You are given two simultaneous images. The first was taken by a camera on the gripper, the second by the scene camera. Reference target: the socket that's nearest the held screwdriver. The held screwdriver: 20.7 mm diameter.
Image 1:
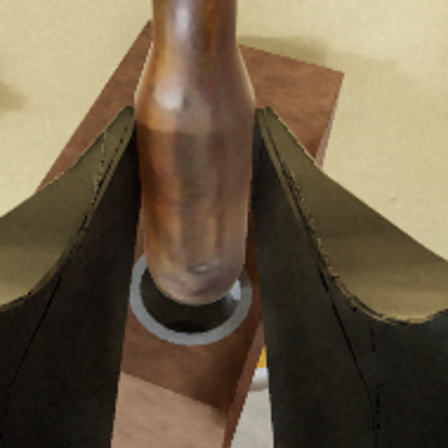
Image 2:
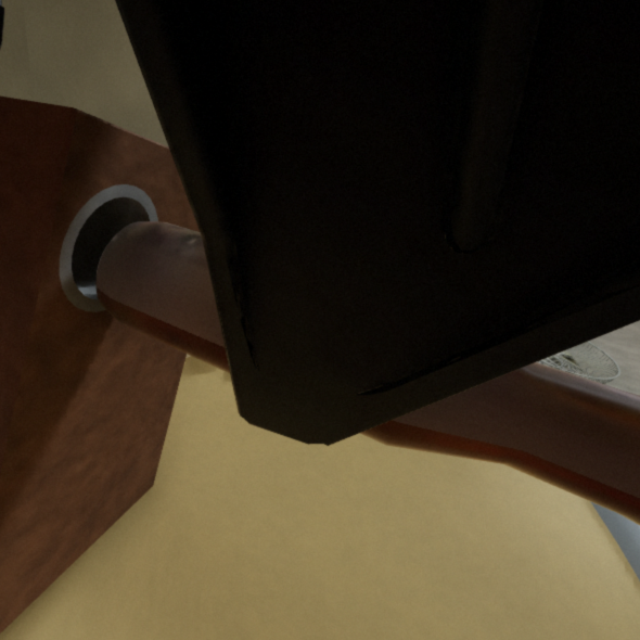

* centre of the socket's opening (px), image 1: (190, 288)
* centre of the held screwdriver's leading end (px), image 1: (195, 271)
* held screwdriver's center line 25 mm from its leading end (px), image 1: (195, 196)
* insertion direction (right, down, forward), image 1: [-0.05, 0.74, 0.67]
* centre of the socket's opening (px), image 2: (116, 249)
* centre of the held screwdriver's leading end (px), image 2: (124, 264)
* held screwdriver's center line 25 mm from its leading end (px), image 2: (237, 307)
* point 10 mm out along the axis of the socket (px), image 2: (154, 263)
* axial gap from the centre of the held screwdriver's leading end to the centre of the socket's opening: 0.0030 m
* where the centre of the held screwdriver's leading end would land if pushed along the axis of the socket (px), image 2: (113, 260)
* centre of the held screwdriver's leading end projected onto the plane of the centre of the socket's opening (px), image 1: (194, 279)

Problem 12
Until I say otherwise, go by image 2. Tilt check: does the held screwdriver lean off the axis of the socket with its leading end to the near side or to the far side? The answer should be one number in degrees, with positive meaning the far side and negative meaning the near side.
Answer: -3

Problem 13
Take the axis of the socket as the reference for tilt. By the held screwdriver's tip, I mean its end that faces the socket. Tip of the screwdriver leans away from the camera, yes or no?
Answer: No
